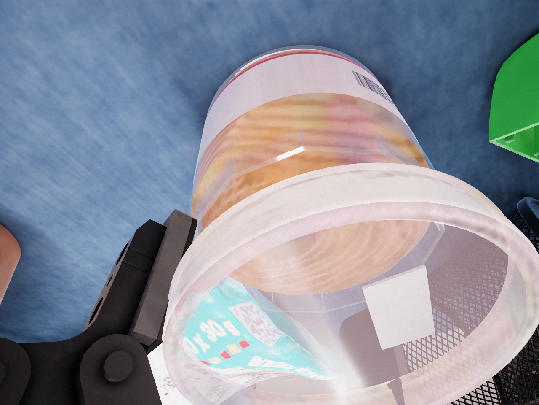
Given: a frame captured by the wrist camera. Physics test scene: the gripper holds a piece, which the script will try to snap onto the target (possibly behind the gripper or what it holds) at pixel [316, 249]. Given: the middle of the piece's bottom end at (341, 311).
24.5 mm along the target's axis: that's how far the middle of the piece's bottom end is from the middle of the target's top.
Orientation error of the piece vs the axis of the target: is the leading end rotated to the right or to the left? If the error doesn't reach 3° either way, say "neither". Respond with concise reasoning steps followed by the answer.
Leading end at (341, 311)
10 mm back along its center line: (351, 347)
If it were straight, that would be at (349, 351)
The difference has a component of 3.0 px to the right
At about 4.37 px/mm, that's 3.0 / 4.37 = 0.7 mm
Its back end leans asin(0.7 / 10) = 4° that way, so its leading end points to the left
Final answer: Left
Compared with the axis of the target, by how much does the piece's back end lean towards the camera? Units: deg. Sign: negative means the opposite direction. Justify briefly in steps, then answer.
Leading end at (341, 311)
10 mm back along its center line: (351, 347)
If it were straight, that would be at (349, 351)
The difference has a component of 2.3 px nearer to the camera
At about 1.88 px/mm, that's 2.3 / 1.88 = 1.2 mm
Its back end leans asin(1.2 / 10) = 7° that way, so its leading end points further from the camera
Final answer: +7
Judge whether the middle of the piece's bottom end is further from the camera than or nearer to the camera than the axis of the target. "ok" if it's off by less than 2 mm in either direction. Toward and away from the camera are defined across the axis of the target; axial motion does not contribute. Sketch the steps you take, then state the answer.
Leading end at (341, 311), target at (316, 249)
Gap along the axis ≈ 24.5 mm
Pushed straight on, it lands at (325, 239)
Its miss has a component of 8.5 px nearer to the camera
Scale that way ≈ 2.08 px/mm
Offset = 8.5 / 2.08 = 4.1 mm
Final answer: Nearer
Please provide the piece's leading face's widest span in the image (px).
352 px
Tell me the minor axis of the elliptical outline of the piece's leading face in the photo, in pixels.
224 px
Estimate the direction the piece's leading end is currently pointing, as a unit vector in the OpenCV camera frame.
[-0.08, -0.57, 0.82]
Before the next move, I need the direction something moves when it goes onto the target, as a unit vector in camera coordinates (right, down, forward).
[-0.04, -0.68, 0.74]
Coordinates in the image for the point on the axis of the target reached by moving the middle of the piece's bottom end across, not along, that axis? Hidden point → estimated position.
(329, 321)
